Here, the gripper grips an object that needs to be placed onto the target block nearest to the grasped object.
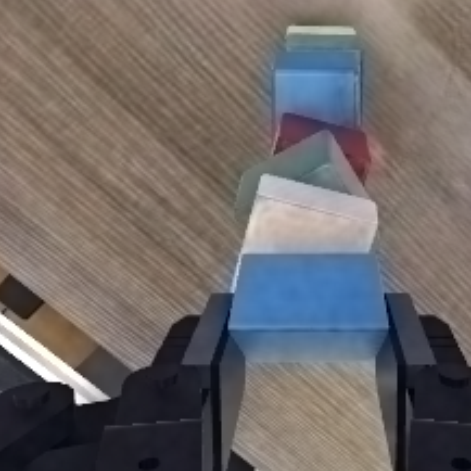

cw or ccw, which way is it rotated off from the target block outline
ccw
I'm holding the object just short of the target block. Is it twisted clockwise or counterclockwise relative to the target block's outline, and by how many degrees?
Counterclockwise, 15.5 degrees.
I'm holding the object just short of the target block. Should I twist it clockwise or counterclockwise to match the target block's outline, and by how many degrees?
Clockwise, 15.5 degrees.
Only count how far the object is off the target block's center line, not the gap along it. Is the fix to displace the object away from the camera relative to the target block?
No
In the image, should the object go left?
Yes
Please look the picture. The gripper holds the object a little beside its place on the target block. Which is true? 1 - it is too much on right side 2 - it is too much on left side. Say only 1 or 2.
1
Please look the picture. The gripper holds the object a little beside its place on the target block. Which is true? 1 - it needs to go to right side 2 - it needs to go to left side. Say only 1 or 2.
2
